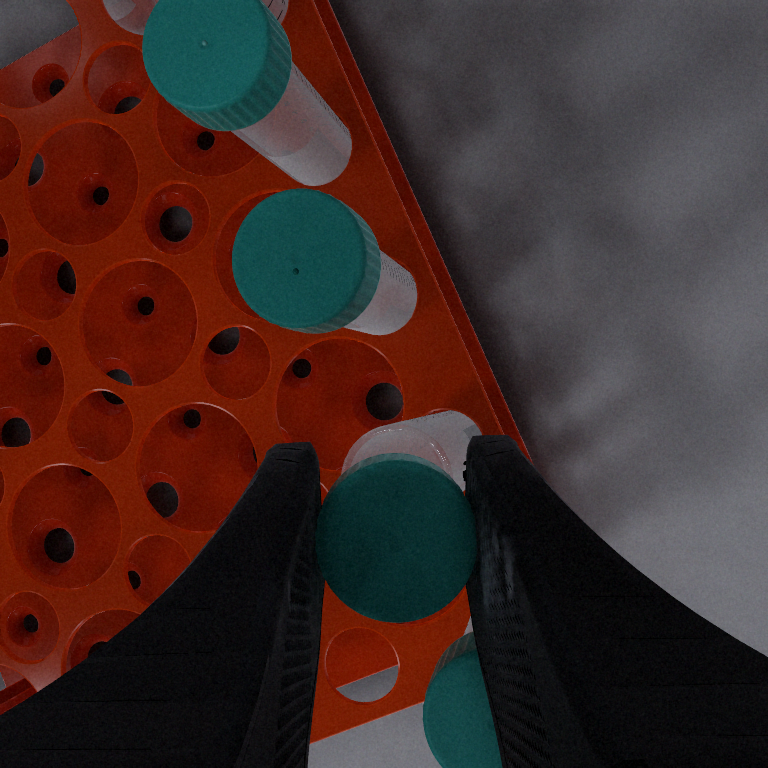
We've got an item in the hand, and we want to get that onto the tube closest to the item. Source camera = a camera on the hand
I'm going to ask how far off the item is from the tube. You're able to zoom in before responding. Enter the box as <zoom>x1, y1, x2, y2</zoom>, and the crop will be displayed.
<zoom>210, 330, 590, 710</zoom>
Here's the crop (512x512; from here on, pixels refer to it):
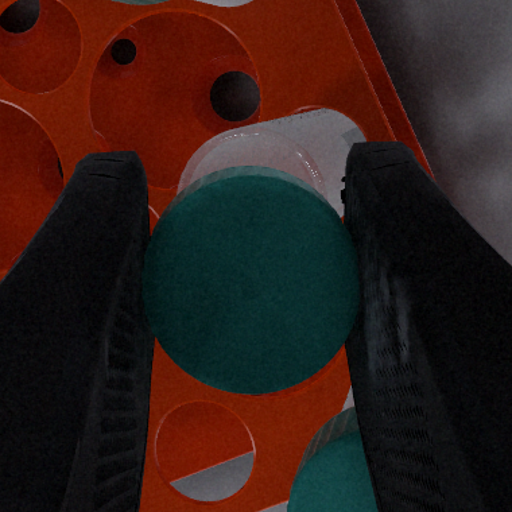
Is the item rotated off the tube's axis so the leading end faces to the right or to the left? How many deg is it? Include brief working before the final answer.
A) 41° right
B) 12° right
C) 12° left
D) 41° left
Leading end at (249, 268)
10 mm back along its center line: (251, 284)
If it were straight, that would be at (229, 285)
The difference has a component of 21.6 px to the right
At about 10.31 px/mm, that's 21.6 / 10.31 = 2.1 mm
Its back end leans asin(2.1 / 10) = 12° that way, so its leading end points to the left
Answer: C
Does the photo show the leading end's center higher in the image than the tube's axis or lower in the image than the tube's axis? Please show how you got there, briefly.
Leading end at (249, 268), tube at (250, 203)
Gap along the axis ≈ 5.2 mm
Pushed straight on, it lands at (258, 261)
Its miss has a component of 57.1 px toward the bottom of the picture
Scale that way ≈ 9.25 px/mm
Offset = 57.1 / 9.25 = 6.2 mm
Answer: Lower
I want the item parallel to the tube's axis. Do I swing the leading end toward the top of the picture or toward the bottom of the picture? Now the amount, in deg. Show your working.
Leading end at (249, 268)
10 mm back along its center line: (251, 284)
If it were straight, that would be at (229, 285)
The difference has a component of 0.7 px toward the top of the picture
At about 10.52 px/mm, that's 0.7 / 10.52 = 0.1 mm
Its back end leans asin(0.1 / 10) = 1° that way, so its leading end points toward the bottom of the picture
Answer: Up, 1°
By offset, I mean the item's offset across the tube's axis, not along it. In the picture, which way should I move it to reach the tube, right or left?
left
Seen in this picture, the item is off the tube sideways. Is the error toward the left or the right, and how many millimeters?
Toward the right, 0.8 mm
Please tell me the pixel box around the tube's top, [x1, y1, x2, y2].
[176, 126, 327, 280]
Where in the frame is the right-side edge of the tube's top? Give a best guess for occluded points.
(328, 205)
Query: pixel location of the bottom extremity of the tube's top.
(250, 281)
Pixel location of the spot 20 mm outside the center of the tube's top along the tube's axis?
(210, 226)
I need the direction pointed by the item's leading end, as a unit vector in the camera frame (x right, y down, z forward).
[-0.01, 0.01, 1.00]
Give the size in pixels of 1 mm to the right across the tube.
9.1
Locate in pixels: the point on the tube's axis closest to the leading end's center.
(241, 208)
